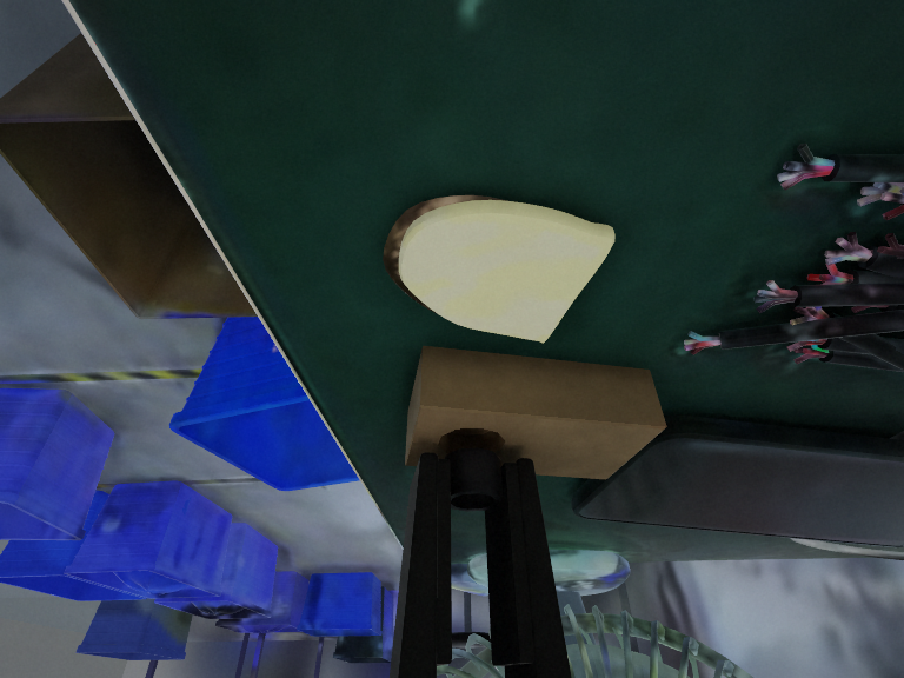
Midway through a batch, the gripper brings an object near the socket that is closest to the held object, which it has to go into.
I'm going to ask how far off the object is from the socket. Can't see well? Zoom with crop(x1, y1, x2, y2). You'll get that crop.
crop(420, 410, 540, 530)
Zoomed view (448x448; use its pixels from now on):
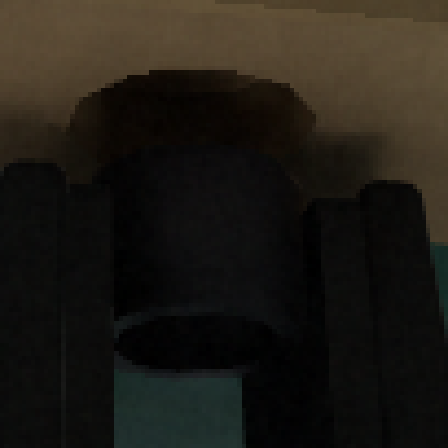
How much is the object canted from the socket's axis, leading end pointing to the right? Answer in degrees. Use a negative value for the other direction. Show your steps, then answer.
Leading end at (190, 187)
10 mm back along its center line: (196, 332)
If it were straight, that would be at (194, 332)
The difference has a component of 2.2 px to the right
At about 15.33 px/mm, that's 2.2 / 15.33 = 0.1 mm
Its rear end leans asin(0.1 / 10) = 1° that way, so its leading end points to the left
Answer: -1
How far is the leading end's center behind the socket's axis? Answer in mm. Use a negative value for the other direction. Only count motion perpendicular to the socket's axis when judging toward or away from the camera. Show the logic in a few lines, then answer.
Leading end at (190, 187), socket at (191, 125)
Gap along the axis ≈ 2.7 mm
Pushed straight in, it lands at (189, 150)
Its miss has a component of 24.6 px away from the viewer
Scale that way ≈ 6.29 px/mm
Offset = 24.6 / 6.29 = 3.9 mm
Answer: 3.9
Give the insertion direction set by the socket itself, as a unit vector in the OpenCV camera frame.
[0.00, -0.79, 0.61]
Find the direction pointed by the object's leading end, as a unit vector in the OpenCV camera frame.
[-0.02, -0.79, 0.61]
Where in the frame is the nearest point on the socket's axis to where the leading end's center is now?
(192, 163)
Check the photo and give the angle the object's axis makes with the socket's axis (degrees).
1
